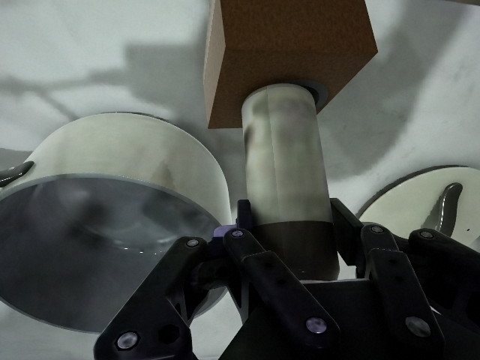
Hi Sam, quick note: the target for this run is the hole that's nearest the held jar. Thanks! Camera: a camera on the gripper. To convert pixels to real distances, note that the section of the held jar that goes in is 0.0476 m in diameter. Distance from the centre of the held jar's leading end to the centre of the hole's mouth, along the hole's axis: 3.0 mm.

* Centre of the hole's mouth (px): [283, 105]
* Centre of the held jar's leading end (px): [277, 103]
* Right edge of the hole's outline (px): [319, 97]
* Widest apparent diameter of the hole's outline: 72 px
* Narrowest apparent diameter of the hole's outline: 33 px
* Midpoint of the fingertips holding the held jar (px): [286, 211]
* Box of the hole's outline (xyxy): [248, 85, 319, 121]
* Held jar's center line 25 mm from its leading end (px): [279, 138]
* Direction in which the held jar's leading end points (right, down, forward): [-0.03, -0.95, 0.30]
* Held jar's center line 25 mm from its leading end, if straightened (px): [282, 139]

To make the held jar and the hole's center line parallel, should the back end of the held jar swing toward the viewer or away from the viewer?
Away

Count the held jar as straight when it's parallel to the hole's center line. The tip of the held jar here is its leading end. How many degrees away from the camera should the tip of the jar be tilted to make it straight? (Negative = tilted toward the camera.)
-5°

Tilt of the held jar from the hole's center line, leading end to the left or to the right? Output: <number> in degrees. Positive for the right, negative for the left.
4

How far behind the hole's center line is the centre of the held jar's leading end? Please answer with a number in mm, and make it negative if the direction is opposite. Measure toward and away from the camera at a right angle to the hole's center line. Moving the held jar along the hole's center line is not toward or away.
-9.8
